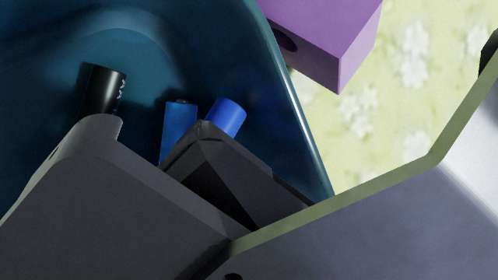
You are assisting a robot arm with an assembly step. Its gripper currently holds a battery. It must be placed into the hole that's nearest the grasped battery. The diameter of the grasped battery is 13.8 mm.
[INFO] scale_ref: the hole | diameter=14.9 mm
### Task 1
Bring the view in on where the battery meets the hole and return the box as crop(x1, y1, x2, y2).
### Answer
crop(170, 0, 340, 170)
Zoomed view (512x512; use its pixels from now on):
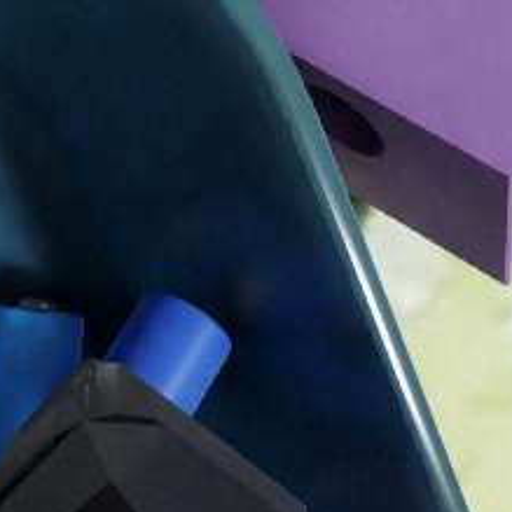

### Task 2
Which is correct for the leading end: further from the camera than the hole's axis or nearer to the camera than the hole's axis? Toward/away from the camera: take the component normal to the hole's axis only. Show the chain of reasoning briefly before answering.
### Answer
Leading end at (193, 313), hole at (339, 120)
Gap along the axis ≈ 33.0 mm
Pushed straight in, it lands at (334, 123)
Its miss has a component of 5.2 px further from the camera
Scale that way ≈ 2.45 px/mm
Offset = 5.2 / 2.45 = 2.1 mm
Answer: Further

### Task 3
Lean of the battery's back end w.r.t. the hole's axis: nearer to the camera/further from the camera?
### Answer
Nearer

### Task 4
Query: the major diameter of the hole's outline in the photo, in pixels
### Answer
110 px

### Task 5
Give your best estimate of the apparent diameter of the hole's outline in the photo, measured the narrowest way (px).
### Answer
37 px

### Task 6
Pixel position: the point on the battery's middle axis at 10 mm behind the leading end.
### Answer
(156, 373)

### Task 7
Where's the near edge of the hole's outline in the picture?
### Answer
(350, 105)

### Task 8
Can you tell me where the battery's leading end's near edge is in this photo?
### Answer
(203, 299)

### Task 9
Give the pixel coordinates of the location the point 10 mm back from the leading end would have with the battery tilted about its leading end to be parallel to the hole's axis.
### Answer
(149, 372)

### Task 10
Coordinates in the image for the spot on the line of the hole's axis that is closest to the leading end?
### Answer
(196, 312)
